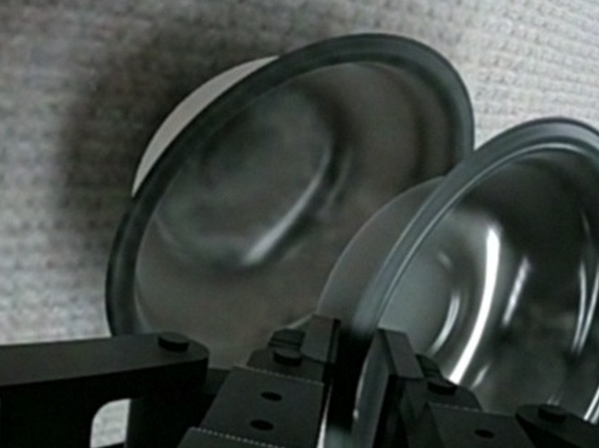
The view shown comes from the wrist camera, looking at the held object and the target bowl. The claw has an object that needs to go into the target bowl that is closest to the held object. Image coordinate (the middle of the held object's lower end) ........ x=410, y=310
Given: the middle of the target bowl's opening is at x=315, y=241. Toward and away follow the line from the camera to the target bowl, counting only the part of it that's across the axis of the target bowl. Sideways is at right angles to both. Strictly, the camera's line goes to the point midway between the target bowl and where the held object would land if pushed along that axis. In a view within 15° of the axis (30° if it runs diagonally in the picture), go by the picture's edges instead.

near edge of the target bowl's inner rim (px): x=208, y=136
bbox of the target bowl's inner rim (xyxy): [131, 60, 458, 383]
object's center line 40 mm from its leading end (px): x=510, y=357
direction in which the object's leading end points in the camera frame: [-0.68, -0.18, 0.71]
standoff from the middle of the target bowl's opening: 26.4 mm
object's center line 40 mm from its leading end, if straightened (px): x=501, y=395
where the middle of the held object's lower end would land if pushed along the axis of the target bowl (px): x=358, y=260

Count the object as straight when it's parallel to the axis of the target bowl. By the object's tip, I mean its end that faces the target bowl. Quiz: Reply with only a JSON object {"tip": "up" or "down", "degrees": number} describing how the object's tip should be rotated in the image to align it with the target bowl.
{"tip": "up", "degrees": 13}

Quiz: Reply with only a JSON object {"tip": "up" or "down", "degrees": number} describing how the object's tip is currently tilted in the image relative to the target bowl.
{"tip": "down", "degrees": 13}

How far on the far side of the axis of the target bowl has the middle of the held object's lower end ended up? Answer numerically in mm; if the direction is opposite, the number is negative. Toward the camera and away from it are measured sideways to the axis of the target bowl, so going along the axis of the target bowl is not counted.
25.0

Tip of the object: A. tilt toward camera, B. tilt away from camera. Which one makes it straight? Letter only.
A

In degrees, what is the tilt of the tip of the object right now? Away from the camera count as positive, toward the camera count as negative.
+16°
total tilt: 21°
